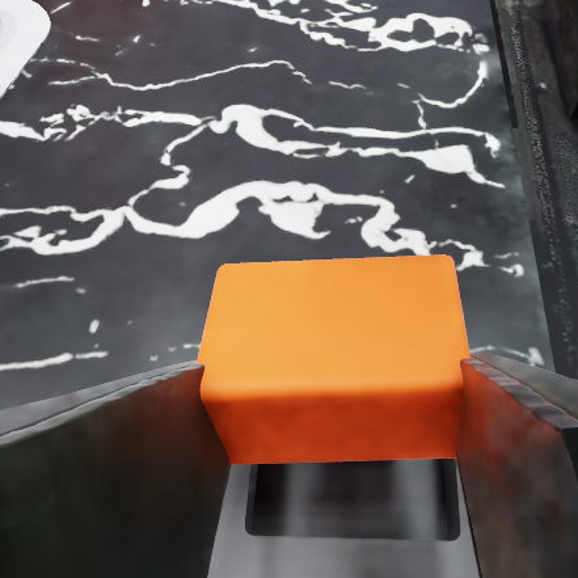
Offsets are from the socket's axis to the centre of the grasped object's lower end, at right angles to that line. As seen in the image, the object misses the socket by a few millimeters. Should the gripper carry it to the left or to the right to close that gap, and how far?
To the right, 4 mm
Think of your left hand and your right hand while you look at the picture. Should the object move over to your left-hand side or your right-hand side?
It should move over to the right-hand side.
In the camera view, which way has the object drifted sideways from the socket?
To the left
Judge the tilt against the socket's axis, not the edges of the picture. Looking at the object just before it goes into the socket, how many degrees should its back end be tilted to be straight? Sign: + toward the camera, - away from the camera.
+11°
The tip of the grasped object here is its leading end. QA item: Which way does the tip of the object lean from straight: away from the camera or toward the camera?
The tip leans 11° toward the camera.
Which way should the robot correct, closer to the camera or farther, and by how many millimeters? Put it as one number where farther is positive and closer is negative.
-6 mm
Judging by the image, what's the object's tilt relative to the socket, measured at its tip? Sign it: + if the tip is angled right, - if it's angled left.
7°
